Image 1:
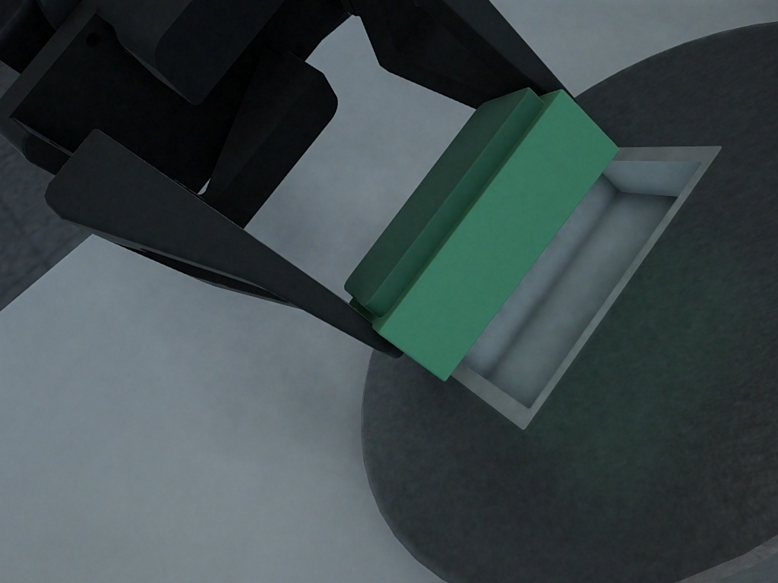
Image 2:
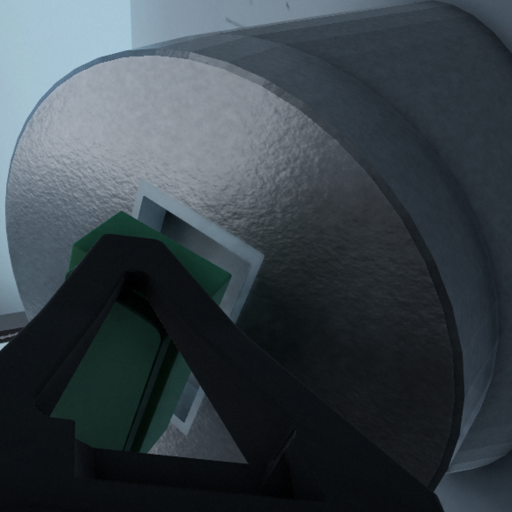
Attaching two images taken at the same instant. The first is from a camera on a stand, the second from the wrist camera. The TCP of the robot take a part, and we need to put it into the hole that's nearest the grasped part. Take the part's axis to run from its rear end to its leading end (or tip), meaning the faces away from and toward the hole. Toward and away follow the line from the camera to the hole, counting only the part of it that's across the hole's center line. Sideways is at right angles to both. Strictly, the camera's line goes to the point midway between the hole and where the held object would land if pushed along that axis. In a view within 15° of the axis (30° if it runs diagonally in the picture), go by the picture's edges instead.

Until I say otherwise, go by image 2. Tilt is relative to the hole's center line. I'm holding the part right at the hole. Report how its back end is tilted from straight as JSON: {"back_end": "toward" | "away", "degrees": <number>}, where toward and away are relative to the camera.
{"back_end": "toward", "degrees": 2}

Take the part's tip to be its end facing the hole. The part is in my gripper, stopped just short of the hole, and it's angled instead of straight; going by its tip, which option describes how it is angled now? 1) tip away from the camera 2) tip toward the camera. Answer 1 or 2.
1

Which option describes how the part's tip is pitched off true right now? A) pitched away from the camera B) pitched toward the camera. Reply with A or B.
A

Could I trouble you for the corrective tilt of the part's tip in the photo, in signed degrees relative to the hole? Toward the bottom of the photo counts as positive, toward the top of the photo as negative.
+7°

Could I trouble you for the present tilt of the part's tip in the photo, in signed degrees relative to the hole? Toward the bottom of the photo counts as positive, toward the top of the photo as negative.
-7°

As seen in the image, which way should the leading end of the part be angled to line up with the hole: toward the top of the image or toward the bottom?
bottom

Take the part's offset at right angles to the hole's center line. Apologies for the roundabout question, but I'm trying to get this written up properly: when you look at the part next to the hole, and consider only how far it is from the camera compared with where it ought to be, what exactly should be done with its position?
Move it farther from the camera

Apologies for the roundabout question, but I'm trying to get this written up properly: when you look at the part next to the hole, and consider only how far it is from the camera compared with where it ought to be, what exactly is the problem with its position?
It's too close to the camera
